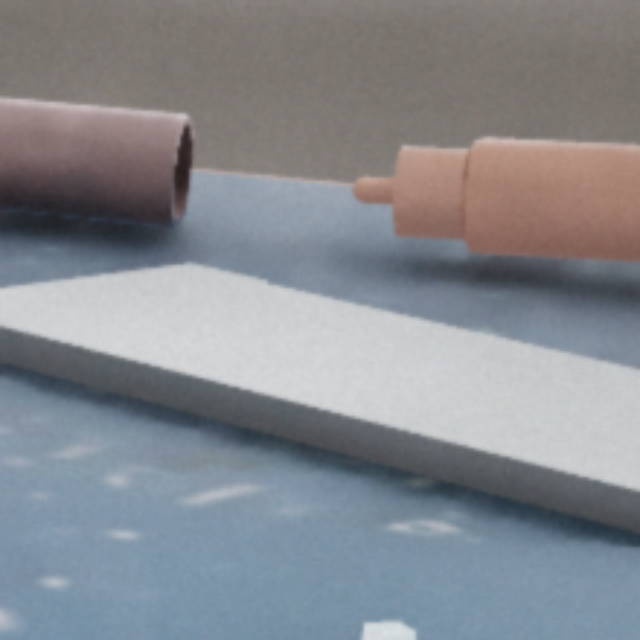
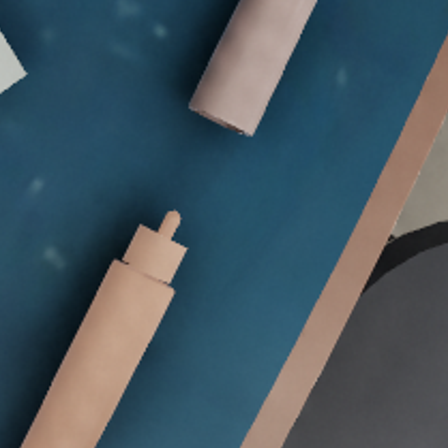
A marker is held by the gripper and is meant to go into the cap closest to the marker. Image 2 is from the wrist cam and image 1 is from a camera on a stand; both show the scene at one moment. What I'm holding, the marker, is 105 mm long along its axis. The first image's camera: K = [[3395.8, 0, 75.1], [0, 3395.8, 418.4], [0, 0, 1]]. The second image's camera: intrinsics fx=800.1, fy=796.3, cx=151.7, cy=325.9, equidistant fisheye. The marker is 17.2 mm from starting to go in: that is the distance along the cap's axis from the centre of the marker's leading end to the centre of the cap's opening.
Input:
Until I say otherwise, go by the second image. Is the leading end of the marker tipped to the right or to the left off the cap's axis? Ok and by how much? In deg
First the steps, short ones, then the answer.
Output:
Leading end at (176, 211)
30 mm back along its center line: (98, 365)
If it were straight, that would be at (103, 365)
The difference has a component of 4.5 px to the left
At about 5.69 px/mm, that's 4.5 / 5.69 = 0.8 mm
Its tail end leans asin(0.8 / 30) = 2° that way, so its leading end points to the right
Answer: 2 deg right
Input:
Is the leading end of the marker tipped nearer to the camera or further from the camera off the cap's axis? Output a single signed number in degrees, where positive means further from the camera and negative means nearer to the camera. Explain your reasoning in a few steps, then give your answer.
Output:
If it were straight, the marker would be seen about 92° from end-on
It's seen about 88° from end-on
Its tail end leans 92 - 88 = 4° nearer to the camera, so its leading end points further from the camera
Answer: 4
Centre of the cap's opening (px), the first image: (182, 171)
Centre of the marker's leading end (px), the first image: (352, 189)
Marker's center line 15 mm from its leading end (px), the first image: (502, 196)
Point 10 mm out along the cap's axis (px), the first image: (281, 181)
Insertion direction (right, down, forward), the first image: [-0.98, -0.11, 0.18]
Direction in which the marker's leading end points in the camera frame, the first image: [-0.97, -0.07, 0.25]
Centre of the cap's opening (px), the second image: (219, 121)
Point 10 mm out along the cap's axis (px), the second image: (194, 173)
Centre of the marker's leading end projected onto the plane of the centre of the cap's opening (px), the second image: (219, 121)
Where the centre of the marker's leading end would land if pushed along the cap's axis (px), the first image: (182, 172)
